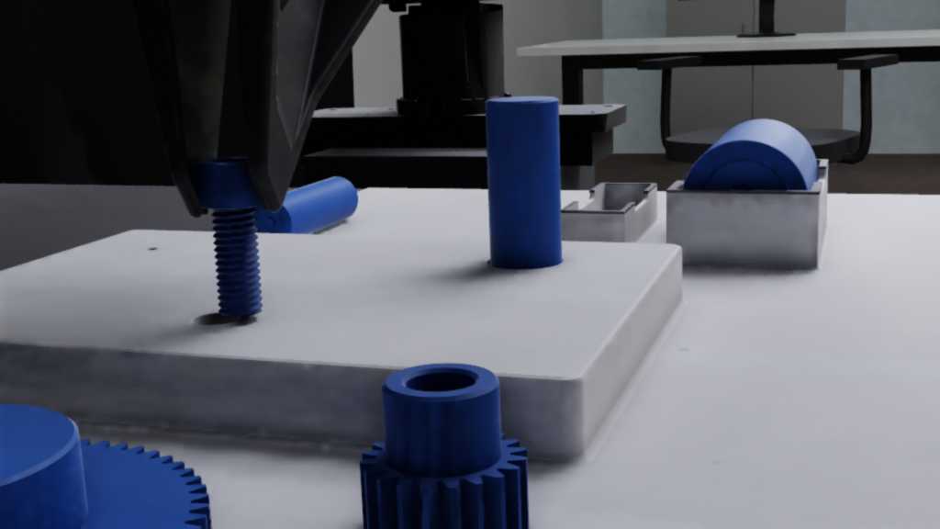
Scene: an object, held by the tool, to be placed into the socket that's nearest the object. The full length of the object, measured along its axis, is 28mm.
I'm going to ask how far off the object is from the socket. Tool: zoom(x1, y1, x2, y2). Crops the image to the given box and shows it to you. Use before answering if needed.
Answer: zoom(130, 130, 390, 390)
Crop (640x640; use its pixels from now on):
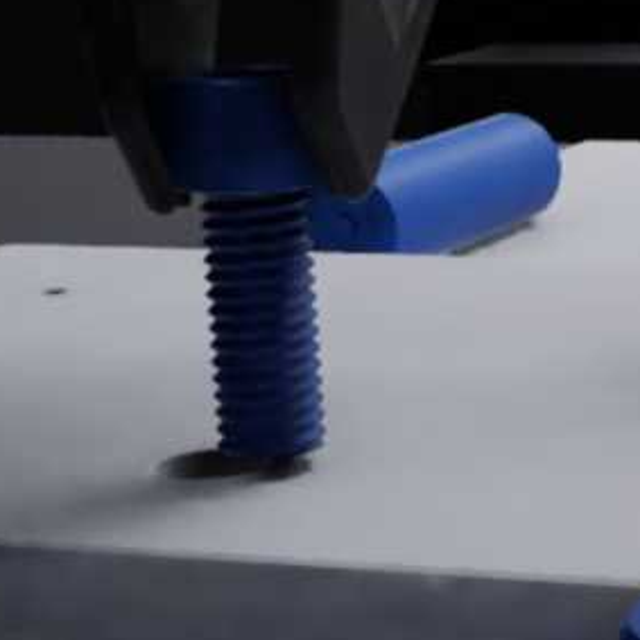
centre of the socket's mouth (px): [212, 462]
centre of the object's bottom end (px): [272, 447]
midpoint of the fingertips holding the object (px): [243, 158]
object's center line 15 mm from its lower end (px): [258, 251]
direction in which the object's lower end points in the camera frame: [0.03, 0.98, 0.20]
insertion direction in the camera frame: [0.04, 0.98, 0.21]
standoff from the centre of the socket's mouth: 1.5 mm
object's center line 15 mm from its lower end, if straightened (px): [256, 251]
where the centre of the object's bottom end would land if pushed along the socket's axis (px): [273, 466]
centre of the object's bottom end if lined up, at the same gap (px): [211, 443]

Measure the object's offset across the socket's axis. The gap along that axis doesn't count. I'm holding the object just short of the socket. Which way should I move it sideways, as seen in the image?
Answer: Left.

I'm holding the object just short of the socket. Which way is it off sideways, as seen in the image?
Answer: Right.

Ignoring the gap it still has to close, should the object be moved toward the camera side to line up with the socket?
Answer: No
